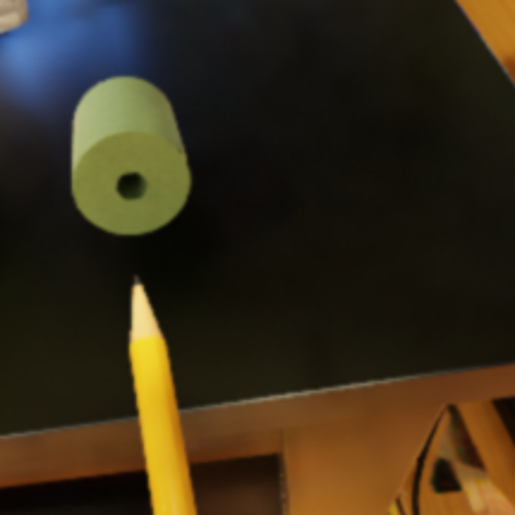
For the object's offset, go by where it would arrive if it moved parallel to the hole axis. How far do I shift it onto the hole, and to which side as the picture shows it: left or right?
1.7 mm to the right
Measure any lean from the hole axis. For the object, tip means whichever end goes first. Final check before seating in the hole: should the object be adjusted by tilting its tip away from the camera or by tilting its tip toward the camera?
It should be adjusted by tilting its tip 20° away from the camera.
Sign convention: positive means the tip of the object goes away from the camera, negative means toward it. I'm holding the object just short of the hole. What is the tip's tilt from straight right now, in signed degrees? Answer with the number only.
-20
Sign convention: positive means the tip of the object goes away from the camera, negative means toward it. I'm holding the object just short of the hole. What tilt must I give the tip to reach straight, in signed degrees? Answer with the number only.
20
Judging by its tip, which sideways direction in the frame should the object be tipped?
Right
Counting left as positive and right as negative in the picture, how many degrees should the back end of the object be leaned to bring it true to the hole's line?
2°
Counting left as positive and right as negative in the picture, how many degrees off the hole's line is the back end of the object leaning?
-2°
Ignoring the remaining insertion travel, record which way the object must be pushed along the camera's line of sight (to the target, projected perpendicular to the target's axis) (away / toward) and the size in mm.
Away, 3.7 mm
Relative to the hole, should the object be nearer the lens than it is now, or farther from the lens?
Farther
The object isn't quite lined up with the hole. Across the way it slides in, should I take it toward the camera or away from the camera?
away
